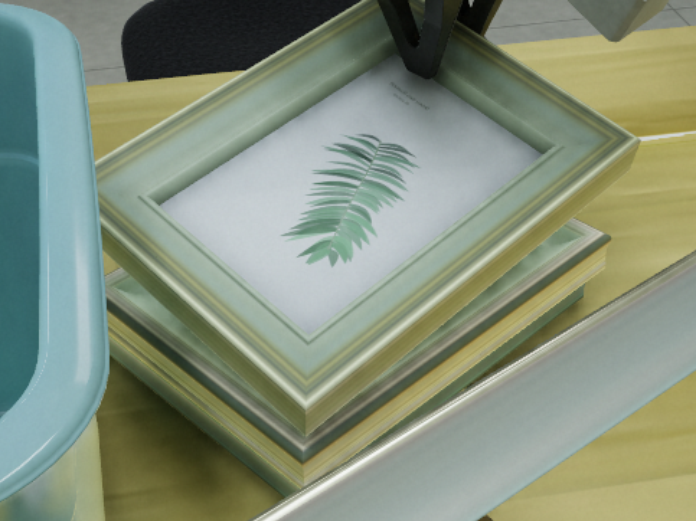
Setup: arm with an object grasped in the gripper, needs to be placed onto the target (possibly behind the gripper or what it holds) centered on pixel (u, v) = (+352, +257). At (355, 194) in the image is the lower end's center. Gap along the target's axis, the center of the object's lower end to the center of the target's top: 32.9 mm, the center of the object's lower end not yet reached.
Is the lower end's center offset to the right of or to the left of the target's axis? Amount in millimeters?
Right, 1 mm
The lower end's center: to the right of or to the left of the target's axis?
Right
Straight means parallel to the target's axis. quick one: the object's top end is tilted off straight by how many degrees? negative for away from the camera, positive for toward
+13°
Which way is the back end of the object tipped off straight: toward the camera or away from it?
The back end is tipped toward the camera.
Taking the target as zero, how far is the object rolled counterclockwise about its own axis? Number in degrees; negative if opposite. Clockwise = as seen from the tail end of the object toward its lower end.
0
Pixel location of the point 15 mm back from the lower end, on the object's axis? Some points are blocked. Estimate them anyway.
(357, 168)
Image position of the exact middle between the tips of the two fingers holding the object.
(444, 57)
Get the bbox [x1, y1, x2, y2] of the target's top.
[83, 122, 610, 455]
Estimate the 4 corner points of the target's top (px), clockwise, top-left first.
(83, 283), (387, 122), (610, 233), (302, 455)
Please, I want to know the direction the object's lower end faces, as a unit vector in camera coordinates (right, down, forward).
[-0.03, 0.51, 0.86]
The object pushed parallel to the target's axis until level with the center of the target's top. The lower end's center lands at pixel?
(356, 257)
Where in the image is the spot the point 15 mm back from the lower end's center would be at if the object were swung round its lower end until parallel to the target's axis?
(355, 163)
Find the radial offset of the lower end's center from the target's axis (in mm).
2 mm
